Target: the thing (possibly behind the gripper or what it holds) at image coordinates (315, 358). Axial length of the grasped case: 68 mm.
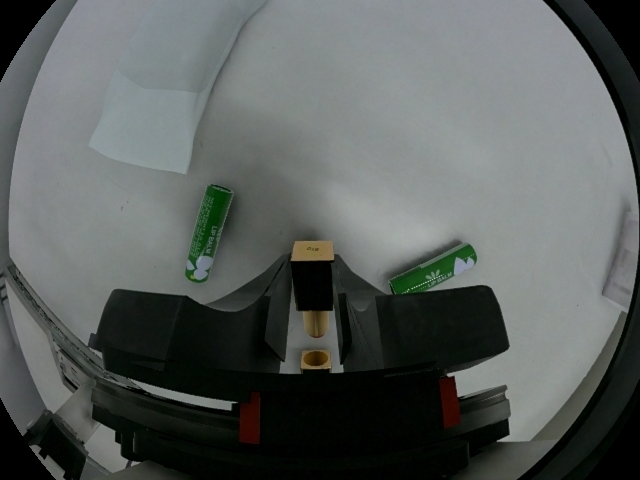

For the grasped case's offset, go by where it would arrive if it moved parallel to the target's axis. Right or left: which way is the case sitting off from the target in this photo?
right

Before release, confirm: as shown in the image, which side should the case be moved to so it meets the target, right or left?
Left

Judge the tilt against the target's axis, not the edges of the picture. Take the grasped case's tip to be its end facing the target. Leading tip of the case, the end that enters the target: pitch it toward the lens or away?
Toward the lens

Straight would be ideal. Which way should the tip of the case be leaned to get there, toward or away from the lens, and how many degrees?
Toward the lens, 15°

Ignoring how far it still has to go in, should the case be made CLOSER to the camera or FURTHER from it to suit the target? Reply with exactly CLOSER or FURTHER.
FURTHER
